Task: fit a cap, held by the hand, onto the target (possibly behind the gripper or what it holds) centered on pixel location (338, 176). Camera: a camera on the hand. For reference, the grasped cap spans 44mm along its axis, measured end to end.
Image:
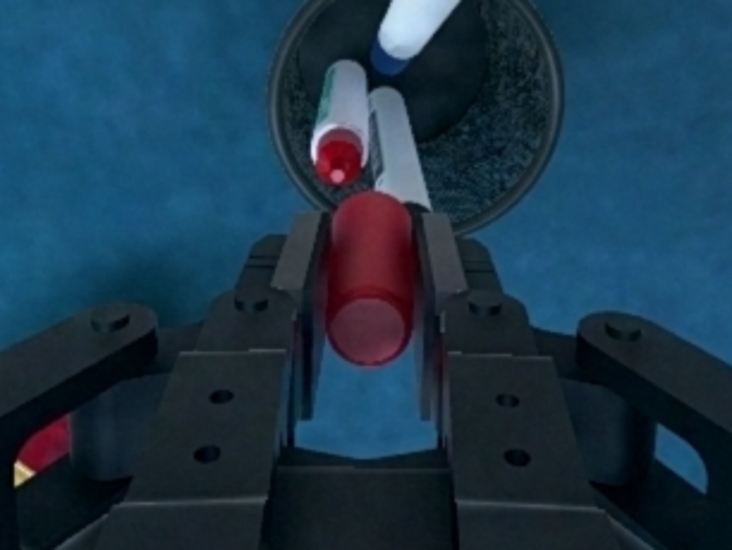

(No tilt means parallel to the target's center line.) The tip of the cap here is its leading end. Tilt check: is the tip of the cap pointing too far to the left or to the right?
right

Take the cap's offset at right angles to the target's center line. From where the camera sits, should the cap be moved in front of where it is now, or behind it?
in front

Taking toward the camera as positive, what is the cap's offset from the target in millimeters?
-3.1 mm

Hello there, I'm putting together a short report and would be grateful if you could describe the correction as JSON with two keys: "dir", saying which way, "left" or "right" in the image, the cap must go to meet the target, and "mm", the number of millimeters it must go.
{"dir": "left", "mm": 6.9}

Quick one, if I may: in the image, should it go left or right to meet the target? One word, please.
left
